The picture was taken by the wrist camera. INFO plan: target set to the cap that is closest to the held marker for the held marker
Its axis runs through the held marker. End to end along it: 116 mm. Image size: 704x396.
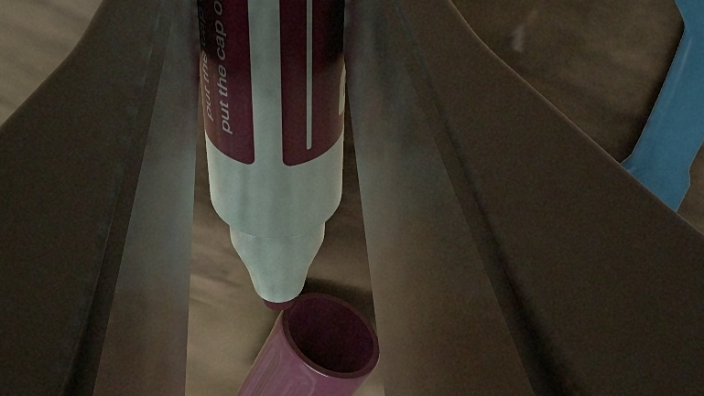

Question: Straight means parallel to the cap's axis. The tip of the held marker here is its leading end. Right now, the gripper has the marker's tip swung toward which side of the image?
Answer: Right
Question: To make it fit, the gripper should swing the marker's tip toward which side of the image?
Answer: Left
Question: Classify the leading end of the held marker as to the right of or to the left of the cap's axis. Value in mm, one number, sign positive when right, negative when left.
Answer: -9.1
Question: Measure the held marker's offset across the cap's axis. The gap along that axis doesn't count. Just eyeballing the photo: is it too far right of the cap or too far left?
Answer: It's too far left.
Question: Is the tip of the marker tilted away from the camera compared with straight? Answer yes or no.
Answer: yes
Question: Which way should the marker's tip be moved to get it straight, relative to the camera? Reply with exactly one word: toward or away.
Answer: toward
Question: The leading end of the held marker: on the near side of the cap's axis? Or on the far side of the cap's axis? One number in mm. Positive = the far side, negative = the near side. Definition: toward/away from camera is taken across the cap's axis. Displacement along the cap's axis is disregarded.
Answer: -3.6
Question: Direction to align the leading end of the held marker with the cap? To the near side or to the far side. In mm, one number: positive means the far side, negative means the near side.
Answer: +3.6
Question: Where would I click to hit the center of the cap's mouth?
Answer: (331, 334)
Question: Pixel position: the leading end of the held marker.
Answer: (279, 304)
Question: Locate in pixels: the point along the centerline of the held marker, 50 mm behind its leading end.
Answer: (272, 34)
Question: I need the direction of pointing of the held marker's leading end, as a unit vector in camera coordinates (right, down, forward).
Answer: [-0.06, 0.72, 0.69]
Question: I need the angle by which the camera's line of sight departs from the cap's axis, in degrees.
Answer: 47°
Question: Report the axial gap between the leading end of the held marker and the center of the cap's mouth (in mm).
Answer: 2.7 mm
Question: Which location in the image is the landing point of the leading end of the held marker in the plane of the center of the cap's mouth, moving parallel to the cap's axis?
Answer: (272, 315)
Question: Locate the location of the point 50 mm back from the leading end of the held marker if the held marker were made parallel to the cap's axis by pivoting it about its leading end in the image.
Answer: (438, 44)
